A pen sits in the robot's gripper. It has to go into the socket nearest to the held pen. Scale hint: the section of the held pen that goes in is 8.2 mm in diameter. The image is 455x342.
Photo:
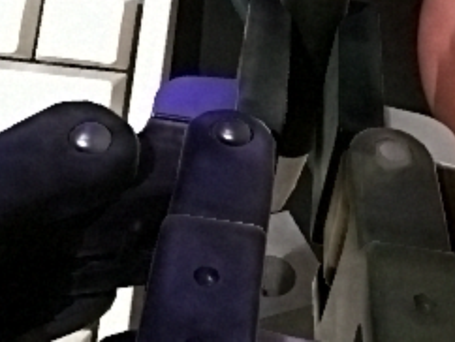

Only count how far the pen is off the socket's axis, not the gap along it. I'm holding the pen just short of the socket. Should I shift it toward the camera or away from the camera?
I should shift it away from the camera.
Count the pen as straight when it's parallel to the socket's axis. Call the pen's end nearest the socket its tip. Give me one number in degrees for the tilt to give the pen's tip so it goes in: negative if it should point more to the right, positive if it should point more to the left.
-4°
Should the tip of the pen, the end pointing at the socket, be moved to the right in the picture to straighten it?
Yes
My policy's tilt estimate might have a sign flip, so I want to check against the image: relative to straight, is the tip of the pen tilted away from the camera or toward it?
The tip is tilted away from the camera.
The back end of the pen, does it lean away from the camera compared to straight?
No
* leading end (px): (272, 204)
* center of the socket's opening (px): (269, 275)
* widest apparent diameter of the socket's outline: 54 px
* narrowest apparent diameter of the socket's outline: 41 px
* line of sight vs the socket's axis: 45 degrees
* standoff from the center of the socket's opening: 25.5 mm
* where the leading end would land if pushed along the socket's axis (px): (260, 307)
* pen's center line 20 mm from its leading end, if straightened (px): (283, 115)
